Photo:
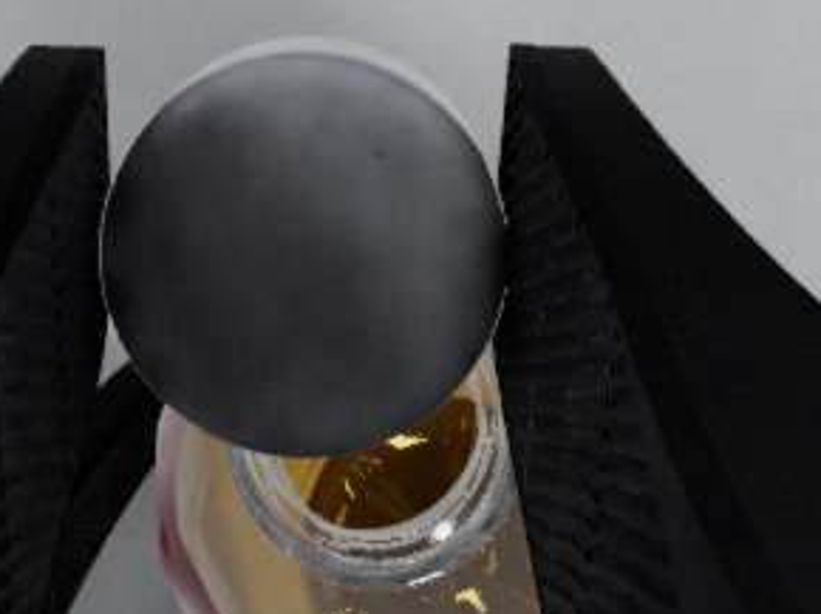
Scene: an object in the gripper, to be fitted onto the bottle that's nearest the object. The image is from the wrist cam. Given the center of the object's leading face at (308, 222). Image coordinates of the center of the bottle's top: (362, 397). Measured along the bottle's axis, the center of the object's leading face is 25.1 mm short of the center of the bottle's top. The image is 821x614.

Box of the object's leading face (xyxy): [121, 36, 495, 409]
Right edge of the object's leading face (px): (495, 214)
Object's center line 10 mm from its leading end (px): (303, 250)
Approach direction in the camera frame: [0.12, 0.43, 0.89]
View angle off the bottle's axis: 10°
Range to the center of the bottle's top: 15.2 cm
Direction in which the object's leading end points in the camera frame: [0.04, -0.01, 1.00]
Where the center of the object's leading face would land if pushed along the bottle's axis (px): (339, 289)
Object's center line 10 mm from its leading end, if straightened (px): (292, 189)

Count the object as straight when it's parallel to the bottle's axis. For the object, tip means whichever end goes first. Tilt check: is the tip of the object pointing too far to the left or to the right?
left

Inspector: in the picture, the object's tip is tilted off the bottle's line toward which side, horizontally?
Left

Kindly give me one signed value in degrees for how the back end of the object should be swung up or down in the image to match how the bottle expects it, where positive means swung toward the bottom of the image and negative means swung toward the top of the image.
-26°

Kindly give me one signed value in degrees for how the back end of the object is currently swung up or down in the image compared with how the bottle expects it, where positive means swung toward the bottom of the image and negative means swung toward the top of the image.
+26°

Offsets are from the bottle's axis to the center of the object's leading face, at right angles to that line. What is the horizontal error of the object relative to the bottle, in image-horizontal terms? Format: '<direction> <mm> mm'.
left 2.0 mm

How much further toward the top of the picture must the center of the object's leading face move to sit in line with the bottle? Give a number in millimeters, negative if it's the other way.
-9.9

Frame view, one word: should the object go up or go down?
down
